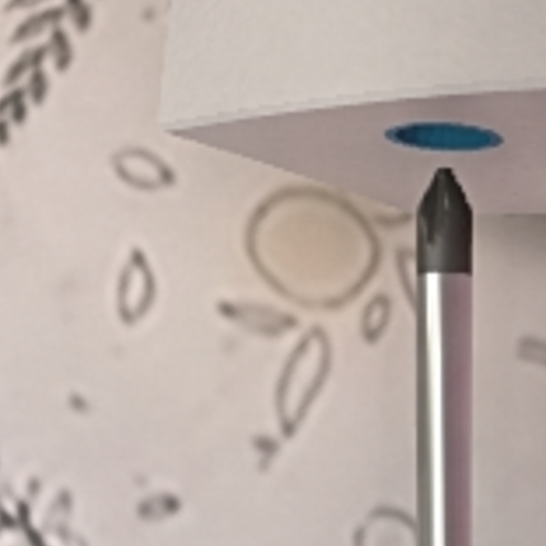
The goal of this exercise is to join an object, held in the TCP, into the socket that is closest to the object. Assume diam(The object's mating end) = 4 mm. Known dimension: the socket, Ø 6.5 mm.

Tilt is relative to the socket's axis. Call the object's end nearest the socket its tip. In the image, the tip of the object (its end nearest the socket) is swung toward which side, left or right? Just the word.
left
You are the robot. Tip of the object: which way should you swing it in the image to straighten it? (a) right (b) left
a
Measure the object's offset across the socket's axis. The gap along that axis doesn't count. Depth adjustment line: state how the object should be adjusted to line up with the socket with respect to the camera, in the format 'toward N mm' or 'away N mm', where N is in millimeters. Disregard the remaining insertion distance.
toward 3 mm
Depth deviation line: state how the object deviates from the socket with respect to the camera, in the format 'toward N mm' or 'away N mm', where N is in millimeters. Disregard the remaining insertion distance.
away 3 mm
